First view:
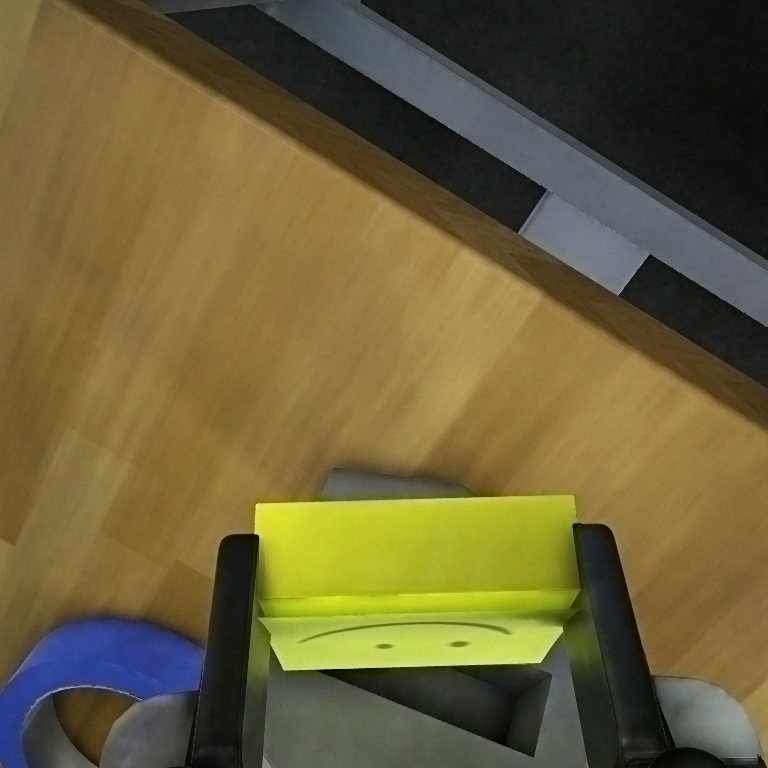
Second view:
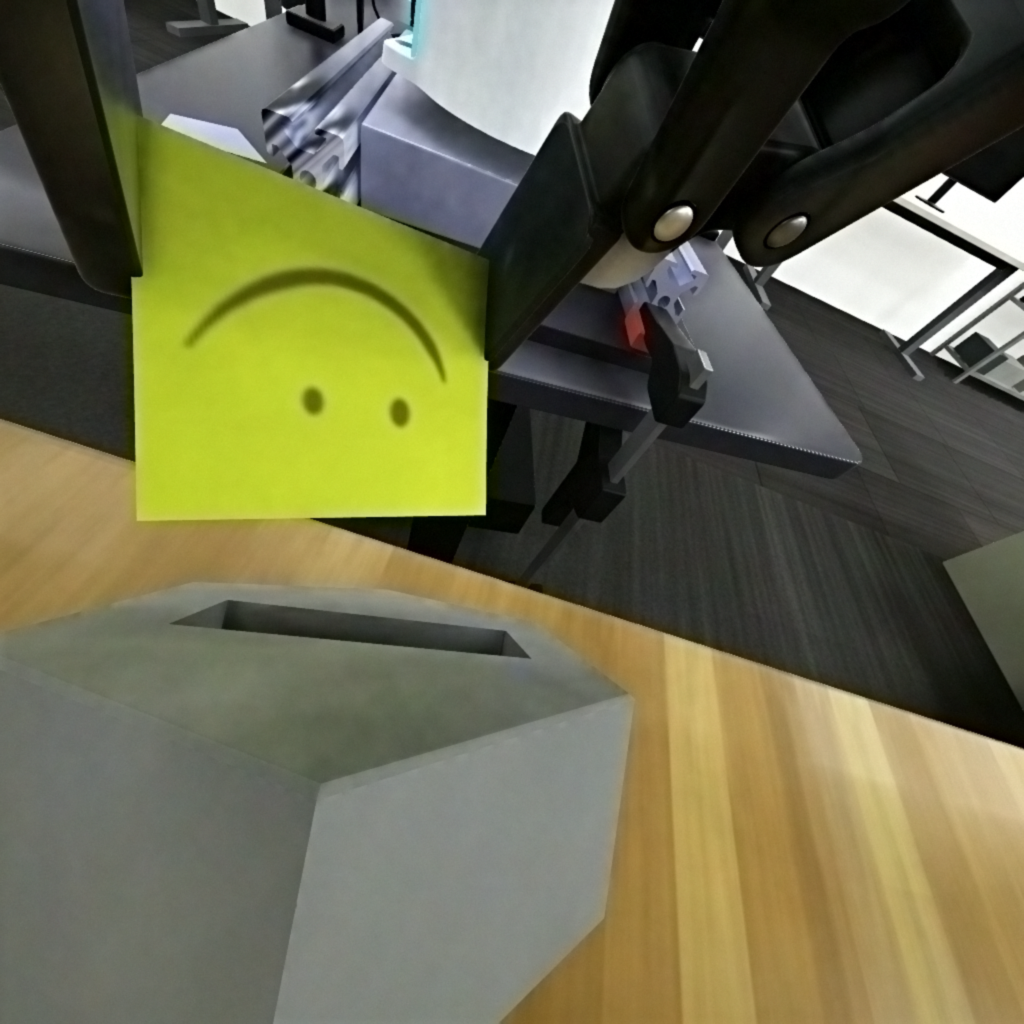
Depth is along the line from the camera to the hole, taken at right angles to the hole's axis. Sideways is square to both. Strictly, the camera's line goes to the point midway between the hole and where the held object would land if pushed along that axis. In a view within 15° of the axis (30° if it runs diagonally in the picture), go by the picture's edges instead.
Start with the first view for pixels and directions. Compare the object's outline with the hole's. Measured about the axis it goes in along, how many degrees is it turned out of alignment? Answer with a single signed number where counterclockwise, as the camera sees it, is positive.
+21 degrees

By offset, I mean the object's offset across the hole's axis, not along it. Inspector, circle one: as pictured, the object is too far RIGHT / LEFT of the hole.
Left

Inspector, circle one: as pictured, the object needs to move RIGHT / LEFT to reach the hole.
Right

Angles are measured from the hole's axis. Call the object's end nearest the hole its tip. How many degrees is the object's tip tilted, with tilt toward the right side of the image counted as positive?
11°

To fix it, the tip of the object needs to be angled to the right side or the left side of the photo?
It needs to be angled to the left side.

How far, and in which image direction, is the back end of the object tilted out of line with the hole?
11° to the left

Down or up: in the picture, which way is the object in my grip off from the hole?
up

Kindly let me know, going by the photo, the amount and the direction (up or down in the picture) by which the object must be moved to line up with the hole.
Down, 4.4 mm

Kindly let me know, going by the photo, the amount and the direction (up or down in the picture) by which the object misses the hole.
Up, 4.4 mm
